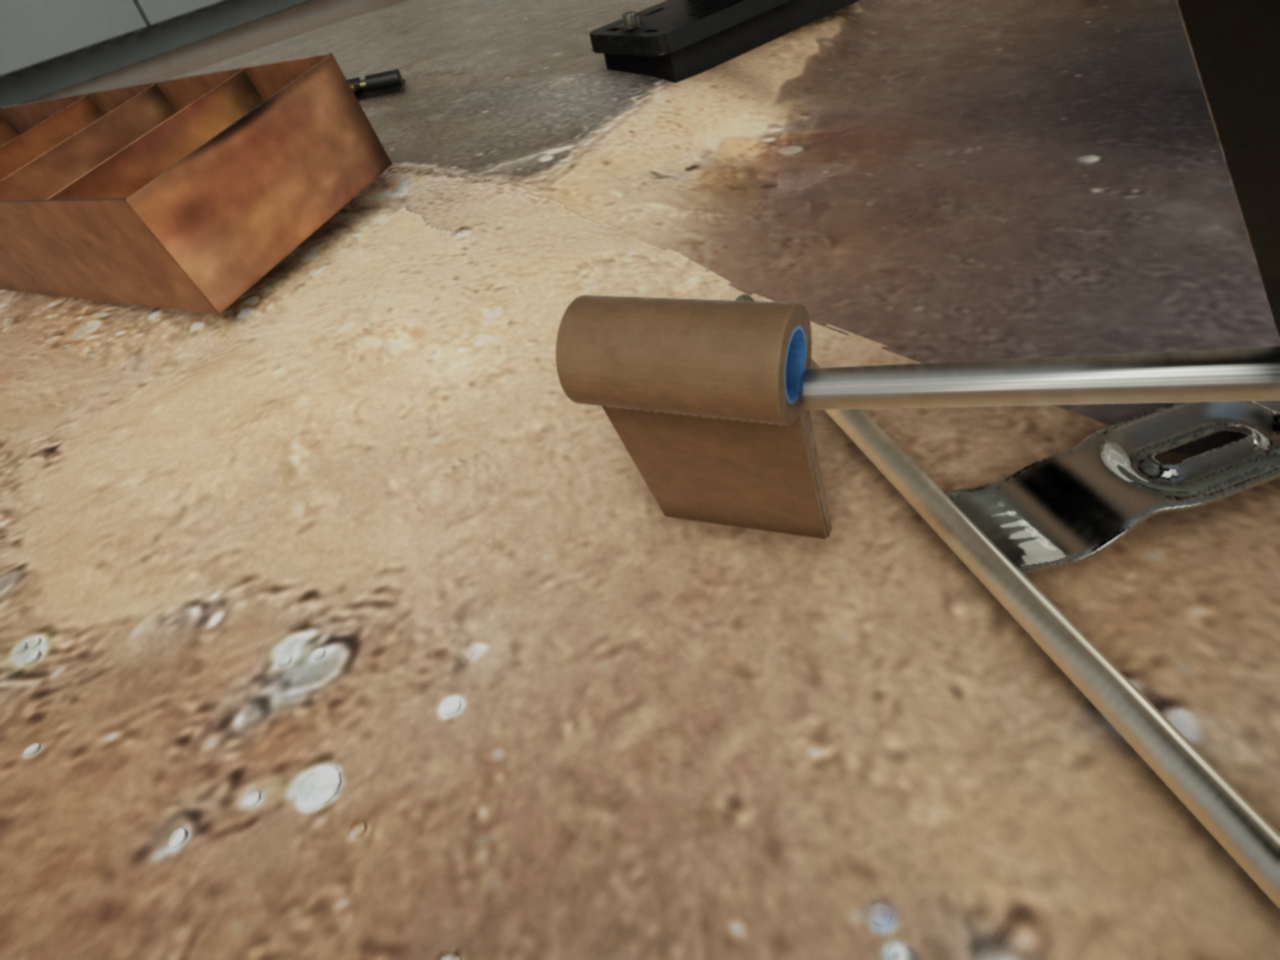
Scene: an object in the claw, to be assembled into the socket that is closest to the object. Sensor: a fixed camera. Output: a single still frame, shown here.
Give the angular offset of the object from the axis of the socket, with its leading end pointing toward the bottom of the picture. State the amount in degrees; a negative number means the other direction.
+6
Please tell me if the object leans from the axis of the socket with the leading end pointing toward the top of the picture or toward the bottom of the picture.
down
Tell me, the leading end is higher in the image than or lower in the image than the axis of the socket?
lower
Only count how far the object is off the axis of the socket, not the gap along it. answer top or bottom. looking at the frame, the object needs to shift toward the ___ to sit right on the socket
top
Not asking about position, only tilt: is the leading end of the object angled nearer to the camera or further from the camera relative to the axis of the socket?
further
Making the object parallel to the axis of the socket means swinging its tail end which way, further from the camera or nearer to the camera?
further
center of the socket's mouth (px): (795, 365)
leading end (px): (802, 389)
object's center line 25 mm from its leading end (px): (948, 384)
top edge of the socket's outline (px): (799, 329)
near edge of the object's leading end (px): (795, 389)
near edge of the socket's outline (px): (786, 363)
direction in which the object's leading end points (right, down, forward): [-0.86, -0.03, 0.51]
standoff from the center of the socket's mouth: 1.6 mm
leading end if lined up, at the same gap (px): (804, 365)
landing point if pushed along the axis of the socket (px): (793, 388)
